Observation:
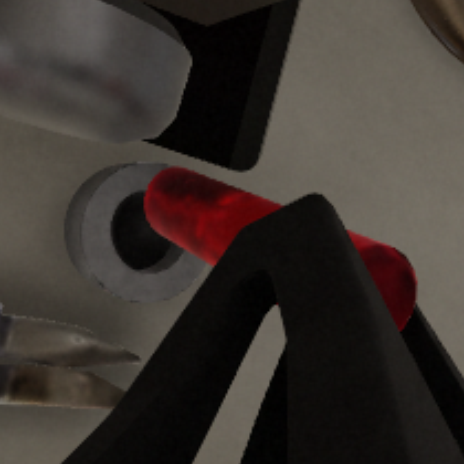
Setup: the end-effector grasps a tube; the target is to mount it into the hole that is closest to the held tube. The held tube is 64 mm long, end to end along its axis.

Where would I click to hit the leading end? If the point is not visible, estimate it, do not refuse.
(174, 201)
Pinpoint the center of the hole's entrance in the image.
(149, 231)
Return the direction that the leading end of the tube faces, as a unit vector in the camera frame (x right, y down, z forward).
[-0.41, 0.02, 0.91]
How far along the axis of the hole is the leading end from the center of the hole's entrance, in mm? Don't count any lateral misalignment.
Unclear when looking along the axis: about 22 to 46 mm. A look from the side would settle it.
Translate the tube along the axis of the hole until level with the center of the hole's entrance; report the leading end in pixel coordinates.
(124, 200)
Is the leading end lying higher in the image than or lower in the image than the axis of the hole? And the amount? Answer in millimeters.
higher, 7 mm
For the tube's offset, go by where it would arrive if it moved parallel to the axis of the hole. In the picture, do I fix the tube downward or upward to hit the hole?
Fix it downward in the picture.
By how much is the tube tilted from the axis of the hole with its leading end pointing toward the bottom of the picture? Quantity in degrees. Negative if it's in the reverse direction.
-9
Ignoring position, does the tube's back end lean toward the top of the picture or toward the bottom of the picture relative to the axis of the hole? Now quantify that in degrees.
down, 9°
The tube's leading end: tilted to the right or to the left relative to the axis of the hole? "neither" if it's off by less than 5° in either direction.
left
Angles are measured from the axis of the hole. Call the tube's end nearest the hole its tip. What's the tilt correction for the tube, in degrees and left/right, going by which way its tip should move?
6° right
